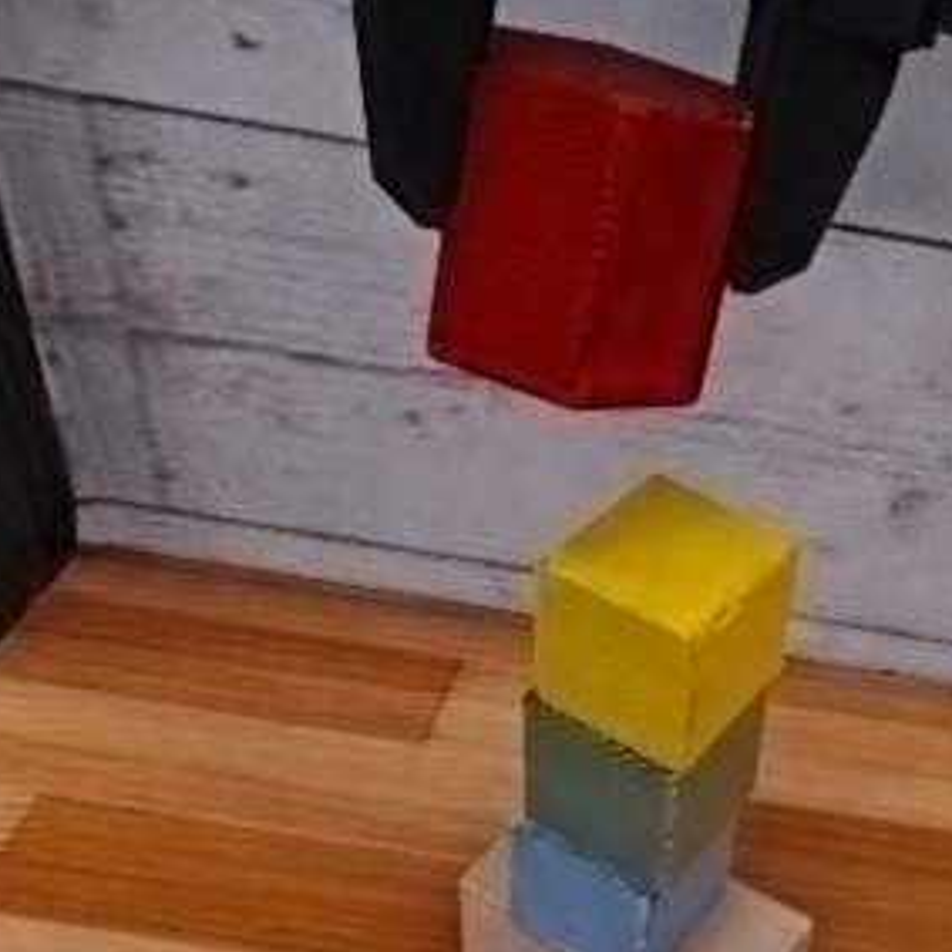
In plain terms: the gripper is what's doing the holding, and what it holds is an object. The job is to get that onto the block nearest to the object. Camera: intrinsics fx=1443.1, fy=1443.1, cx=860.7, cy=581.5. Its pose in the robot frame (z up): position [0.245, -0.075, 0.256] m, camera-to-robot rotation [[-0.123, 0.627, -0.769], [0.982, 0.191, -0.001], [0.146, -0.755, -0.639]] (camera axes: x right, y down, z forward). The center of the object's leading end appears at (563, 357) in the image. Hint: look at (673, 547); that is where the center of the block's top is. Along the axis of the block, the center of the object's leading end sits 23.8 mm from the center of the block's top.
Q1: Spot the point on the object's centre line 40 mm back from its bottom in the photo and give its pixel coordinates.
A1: (615, 74)

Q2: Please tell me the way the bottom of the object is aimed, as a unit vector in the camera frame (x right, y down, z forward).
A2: [-0.26, 0.87, 0.42]

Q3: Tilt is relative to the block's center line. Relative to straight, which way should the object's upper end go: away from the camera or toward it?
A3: Its upper end should go toward the camera.

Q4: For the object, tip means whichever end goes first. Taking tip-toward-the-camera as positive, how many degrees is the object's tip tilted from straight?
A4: 13 degrees

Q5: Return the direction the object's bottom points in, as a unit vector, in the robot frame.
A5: [0.25, -0.09, -0.96]

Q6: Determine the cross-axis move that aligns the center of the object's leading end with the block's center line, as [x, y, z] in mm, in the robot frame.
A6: [8.5, 19.6, 0.0]

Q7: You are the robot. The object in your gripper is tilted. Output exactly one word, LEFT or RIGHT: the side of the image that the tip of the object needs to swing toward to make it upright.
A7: RIGHT

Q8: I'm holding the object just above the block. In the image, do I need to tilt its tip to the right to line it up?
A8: Yes

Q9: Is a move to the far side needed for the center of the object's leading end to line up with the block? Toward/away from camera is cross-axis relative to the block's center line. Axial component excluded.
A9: No

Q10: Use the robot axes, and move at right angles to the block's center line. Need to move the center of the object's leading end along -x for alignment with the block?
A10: No

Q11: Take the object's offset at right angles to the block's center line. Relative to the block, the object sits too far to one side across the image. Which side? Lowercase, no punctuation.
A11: left

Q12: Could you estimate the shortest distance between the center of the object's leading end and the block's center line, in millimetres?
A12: 21 mm
